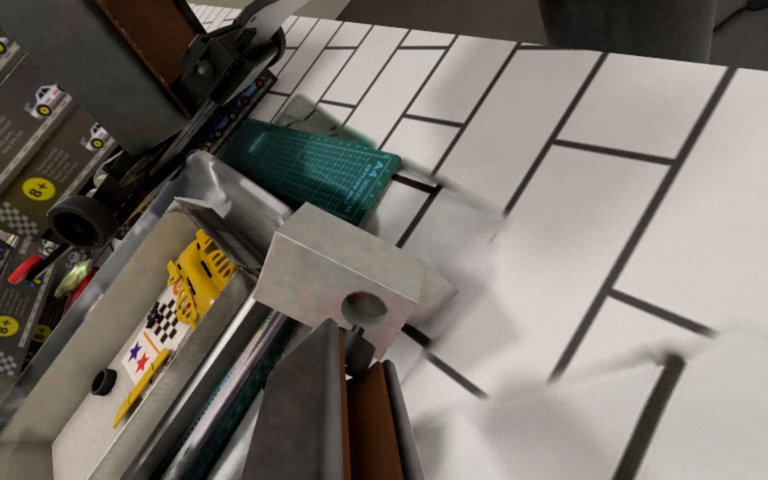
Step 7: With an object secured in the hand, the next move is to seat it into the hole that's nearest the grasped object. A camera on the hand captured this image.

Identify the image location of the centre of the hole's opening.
[364, 311]
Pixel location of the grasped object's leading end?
[359, 327]
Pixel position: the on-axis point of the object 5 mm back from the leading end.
[351, 342]
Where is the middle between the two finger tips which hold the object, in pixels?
[333, 369]
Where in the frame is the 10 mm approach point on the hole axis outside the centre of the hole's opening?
[357, 328]
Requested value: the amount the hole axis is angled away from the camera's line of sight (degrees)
39°
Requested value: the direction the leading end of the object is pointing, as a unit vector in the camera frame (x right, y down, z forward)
[0.43, -0.77, 0.47]
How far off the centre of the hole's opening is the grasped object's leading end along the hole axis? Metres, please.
0.0185 m
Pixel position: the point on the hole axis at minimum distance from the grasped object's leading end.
[351, 345]
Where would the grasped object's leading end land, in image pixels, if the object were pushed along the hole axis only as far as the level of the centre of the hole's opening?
[371, 295]
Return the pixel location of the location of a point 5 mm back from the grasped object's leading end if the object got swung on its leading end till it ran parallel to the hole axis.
[355, 338]
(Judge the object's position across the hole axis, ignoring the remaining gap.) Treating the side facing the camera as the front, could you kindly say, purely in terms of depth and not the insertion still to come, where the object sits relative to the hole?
In front of it
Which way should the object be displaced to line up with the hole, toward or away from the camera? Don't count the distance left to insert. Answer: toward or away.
away
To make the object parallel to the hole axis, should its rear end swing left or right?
right
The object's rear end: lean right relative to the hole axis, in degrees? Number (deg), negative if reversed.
-7
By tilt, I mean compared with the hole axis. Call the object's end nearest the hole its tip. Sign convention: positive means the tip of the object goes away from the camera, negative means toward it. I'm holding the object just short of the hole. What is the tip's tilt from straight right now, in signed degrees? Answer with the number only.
-34
